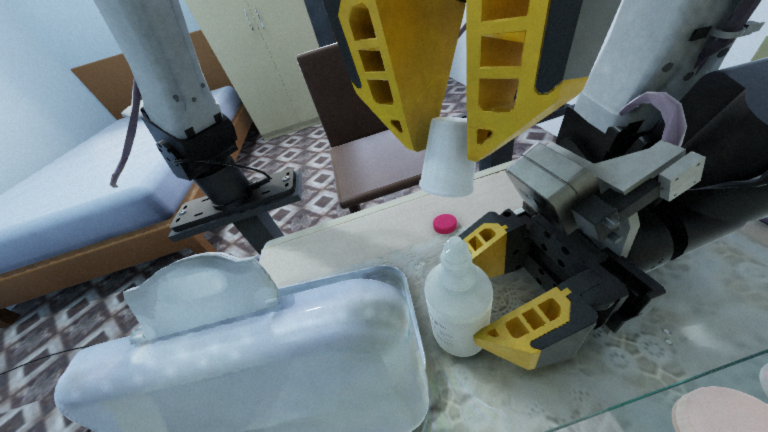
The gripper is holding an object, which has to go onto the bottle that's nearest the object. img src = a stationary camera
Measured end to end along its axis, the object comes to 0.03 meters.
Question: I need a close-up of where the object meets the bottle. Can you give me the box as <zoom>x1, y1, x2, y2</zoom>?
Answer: <zoom>370, 130, 520, 280</zoom>
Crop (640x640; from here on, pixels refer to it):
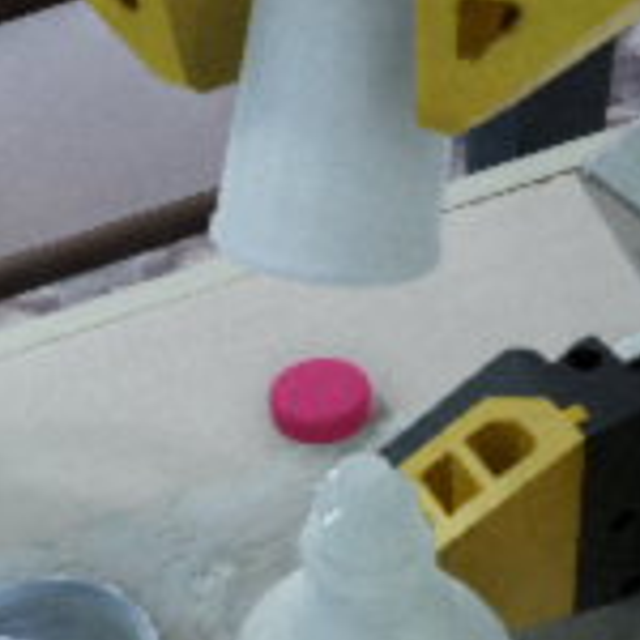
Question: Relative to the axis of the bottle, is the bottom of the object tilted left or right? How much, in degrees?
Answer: Left, 12 deg
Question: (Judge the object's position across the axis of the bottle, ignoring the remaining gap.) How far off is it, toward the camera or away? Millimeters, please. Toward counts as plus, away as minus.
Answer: -2.3 mm
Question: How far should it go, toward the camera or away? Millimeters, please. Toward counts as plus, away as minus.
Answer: +2.3 mm
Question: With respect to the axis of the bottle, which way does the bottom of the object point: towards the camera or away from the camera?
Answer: Towards
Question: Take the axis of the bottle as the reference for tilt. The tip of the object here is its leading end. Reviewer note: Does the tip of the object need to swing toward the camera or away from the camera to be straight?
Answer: The tip needs to swing 19° away from the camera.
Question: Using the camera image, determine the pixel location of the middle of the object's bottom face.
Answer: (322, 247)
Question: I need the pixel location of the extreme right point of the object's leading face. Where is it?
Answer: (439, 258)
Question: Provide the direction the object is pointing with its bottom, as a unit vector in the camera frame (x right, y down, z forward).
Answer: [-0.04, 0.90, 0.44]
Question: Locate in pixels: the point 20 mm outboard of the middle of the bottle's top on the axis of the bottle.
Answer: (356, 352)
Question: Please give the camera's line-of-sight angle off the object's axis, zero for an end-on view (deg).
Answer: 71 deg
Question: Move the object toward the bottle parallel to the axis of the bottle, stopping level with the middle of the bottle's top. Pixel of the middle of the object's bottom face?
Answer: (339, 454)
